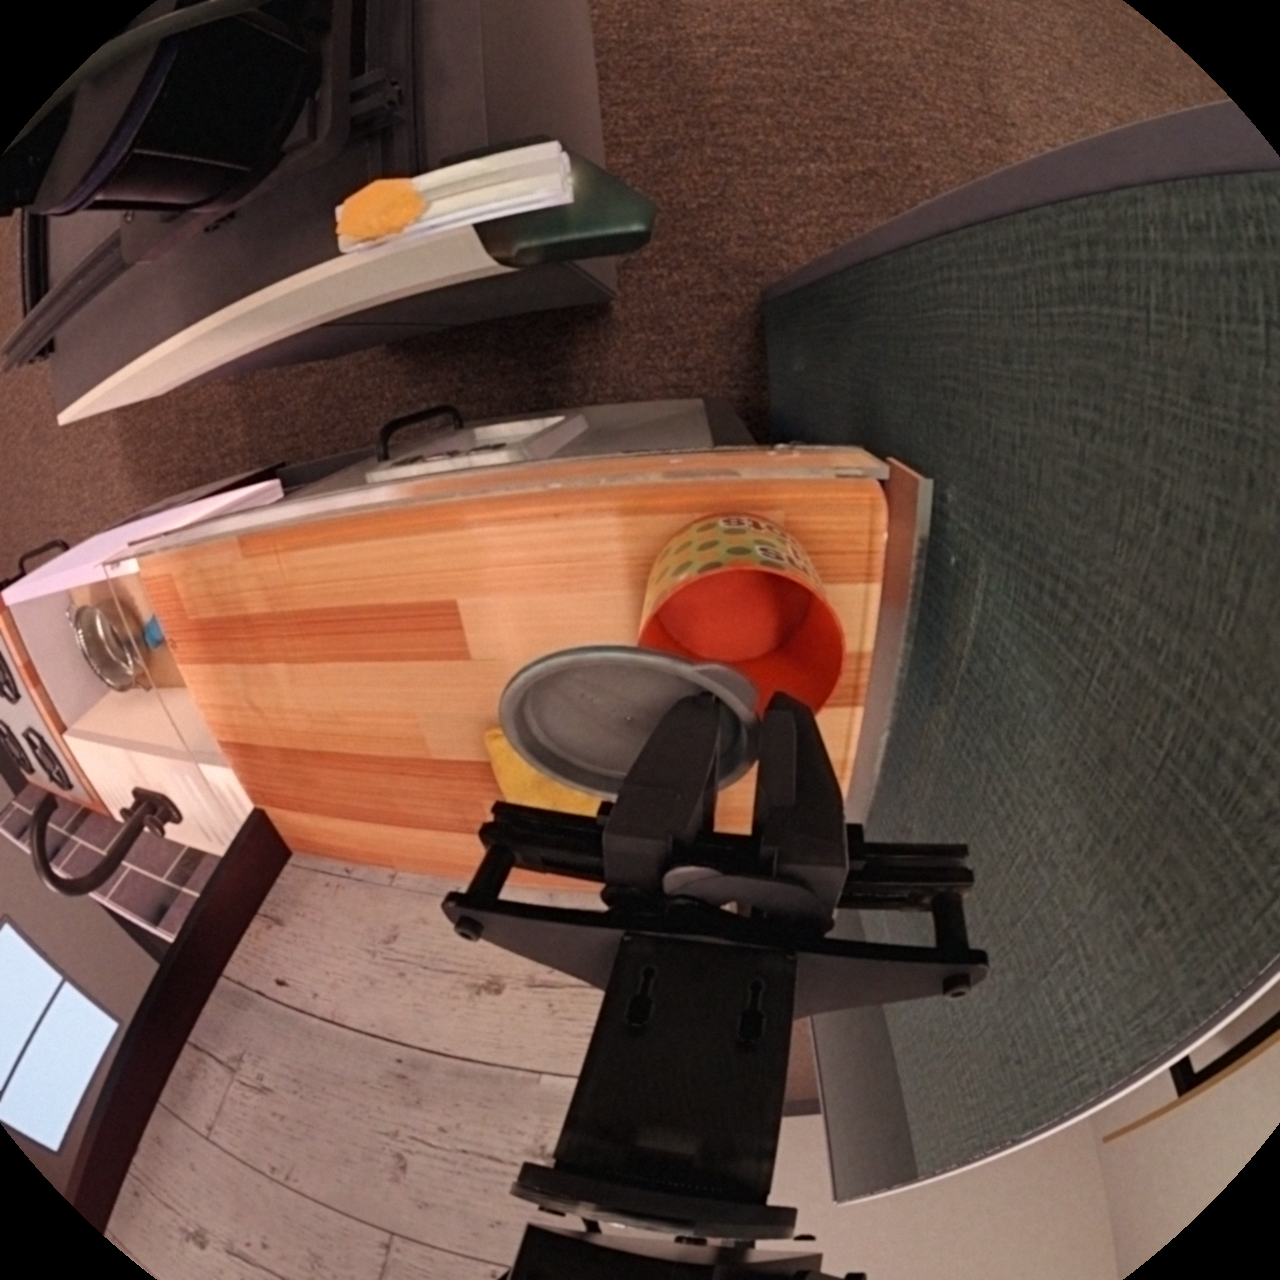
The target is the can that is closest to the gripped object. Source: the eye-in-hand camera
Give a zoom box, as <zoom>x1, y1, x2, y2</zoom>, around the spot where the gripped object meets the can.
<zoom>300, 470, 910, 1080</zoom>
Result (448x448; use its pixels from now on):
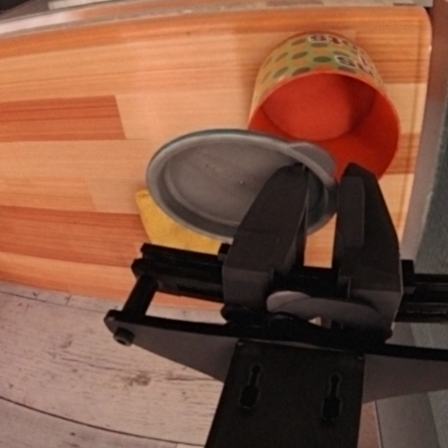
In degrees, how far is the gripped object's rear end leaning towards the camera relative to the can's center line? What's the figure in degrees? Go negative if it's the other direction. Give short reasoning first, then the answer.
If it were straight, the gripped object would be seen about 39° from end-on
It's seen about 55° from end-on
Its rear end leans 55 - 39 = 16° away from the camera, so its leading end points towards the camera
So: -16
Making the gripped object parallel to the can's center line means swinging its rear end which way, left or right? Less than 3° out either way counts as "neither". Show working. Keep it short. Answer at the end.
Leading end at (243, 184)
10 mm back along its center line: (239, 208)
If it were straight, that would be at (240, 202)
The difference has a component of 1.0 px left
At about 3.02 px/mm, that's 1.0 / 3.02 = 0.3 mm
Its rear end leans asin(0.3 / 10) = 2° that way, so its leading end points right
So: neither
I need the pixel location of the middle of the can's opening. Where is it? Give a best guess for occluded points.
(324, 143)
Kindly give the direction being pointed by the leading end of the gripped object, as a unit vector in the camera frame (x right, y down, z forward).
[0.11, -0.71, 0.69]
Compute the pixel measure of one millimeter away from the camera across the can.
2.1
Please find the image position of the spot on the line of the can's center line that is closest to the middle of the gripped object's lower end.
(330, 188)
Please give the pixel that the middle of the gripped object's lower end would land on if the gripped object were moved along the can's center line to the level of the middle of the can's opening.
(250, 140)
